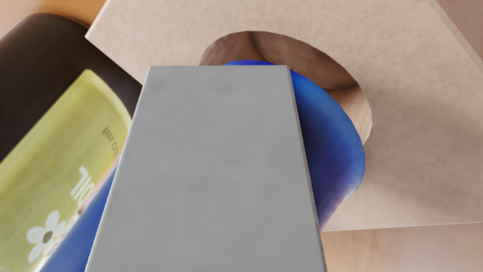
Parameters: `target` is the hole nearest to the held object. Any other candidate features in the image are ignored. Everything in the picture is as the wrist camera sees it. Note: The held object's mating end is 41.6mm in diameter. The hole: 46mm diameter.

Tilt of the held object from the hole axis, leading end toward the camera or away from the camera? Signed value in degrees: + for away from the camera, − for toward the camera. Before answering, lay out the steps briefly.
Leading end at (273, 141)
10 mm back along its center line: (251, 171)
If it were straight, that would be at (256, 177)
The difference has a component of 2.8 px toward the camera
At about 2.13 px/mm, that's 2.8 / 2.13 = 1.3 mm
Its tail end leans asin(1.3 / 10) = 7° that way, so its leading end points away from the camera
Answer: 7
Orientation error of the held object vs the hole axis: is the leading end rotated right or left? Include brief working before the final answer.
Leading end at (273, 141)
10 mm back along its center line: (251, 171)
If it were straight, that would be at (256, 177)
The difference has a component of 7.0 px left
At about 4.72 px/mm, that's 7.0 / 4.72 = 1.5 mm
Its tail end leans asin(1.5 / 10) = 9° that way, so its leading end points right
Answer: right
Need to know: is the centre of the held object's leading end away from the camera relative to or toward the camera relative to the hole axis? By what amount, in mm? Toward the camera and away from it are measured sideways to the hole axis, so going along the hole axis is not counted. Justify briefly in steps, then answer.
Leading end at (273, 141), hole at (279, 105)
Gap along the axis ≈ 13.5 mm
Pushed straight in, it lands at (294, 99)
Its miss has a component of 12.3 px toward the camera
Scale that way ≈ 2.49 px/mm
Offset = 12.3 / 2.49 = 4.9 mm
Answer: toward, 4.9 mm
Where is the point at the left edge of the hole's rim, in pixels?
(198, 66)
